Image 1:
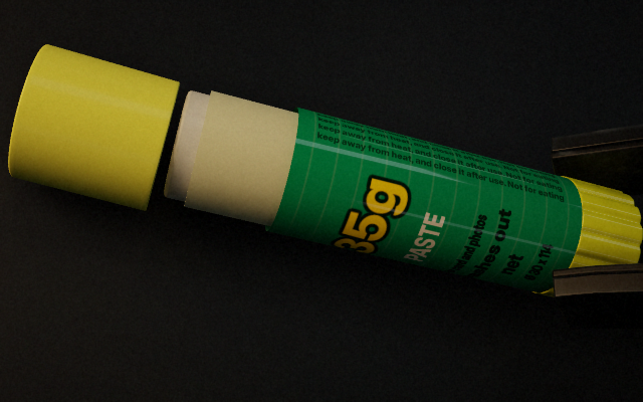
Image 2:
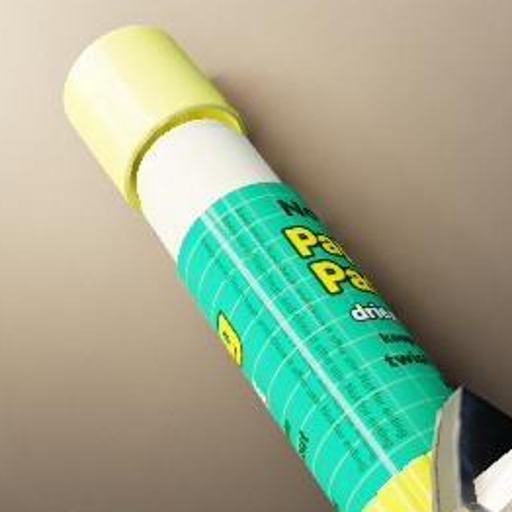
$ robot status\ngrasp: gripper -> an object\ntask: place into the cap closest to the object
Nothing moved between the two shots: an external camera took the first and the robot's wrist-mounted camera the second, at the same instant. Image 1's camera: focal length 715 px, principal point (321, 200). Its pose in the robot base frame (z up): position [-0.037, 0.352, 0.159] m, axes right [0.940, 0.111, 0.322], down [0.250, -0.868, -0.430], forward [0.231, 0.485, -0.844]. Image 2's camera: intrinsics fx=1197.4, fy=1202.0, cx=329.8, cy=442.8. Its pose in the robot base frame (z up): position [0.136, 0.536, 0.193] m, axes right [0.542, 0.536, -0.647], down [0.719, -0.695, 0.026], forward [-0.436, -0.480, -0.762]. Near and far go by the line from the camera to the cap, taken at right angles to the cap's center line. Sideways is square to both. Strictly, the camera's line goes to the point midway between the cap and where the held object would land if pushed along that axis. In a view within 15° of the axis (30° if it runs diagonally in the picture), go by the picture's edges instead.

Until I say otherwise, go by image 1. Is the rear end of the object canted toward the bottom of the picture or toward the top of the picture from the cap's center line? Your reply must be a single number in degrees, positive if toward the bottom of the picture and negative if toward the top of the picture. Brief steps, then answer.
Leading end at (175, 143)
50 mm back along its center line: (383, 194)
If it were straight, that would be at (379, 198)
The difference has a component of 5.6 px toward the top of the picture
At about 4.16 px/mm, that's 5.6 / 4.16 = 1.3 mm
Its rear end leans asin(1.3 / 50) = 1° that way, so its leading end points toward the bottom of the picture
Final answer: -1

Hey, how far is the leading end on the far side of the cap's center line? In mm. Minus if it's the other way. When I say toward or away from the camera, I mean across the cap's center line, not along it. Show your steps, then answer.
Image 1: leading end at (175, 143), cap at (163, 146)
Image 2: leading end at (188, 167), cap at (187, 163)
Let g be the gap along the axis, d the offset away from image 1's camera, and s the offset downward in image 1
s ≈ -1.5 mm
In image 1 it looks 2.5 mm out along the axis: 1.0 g - 0.01 d = 2.5
In image 2 it looks -0.3 mm across the axis (right is positive): 0.87 d - 0.5 s = -0.3
Solving: g = 2.5 mm, d = -1.2 mm
Final answer: -1.2

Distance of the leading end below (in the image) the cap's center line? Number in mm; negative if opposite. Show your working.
Leading end at (175, 143), cap at (163, 146)
Gap along the axis ≈ 2.5 mm
Pushed straight in, it lands at (164, 140)
Its miss has a component of 6.7 px toward the top of the picture
Scale that way ≈ 4.42 px/mm
Offset = 6.7 / 4.42 = 1.5 mm
Final answer: -1.5

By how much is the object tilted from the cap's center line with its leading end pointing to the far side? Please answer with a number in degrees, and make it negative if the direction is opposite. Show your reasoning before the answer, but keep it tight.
Leading end at (175, 143)
50 mm back along its center line: (383, 194)
If it were straight, that would be at (379, 198)
The difference has a component of 3.1 px to the near side
At about 1.29 px/mm, that's 3.1 / 1.29 = 2.4 mm
Its rear end leans asin(2.4 / 50) = 3° that way, so its leading end points to the far side
Final answer: 3
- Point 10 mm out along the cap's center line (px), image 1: (206, 158)
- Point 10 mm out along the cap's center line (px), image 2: (210, 192)
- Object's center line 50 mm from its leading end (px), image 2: (304, 325)
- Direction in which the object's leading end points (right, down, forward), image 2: [-0.51, -0.72, 0.47]
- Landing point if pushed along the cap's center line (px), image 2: (182, 159)
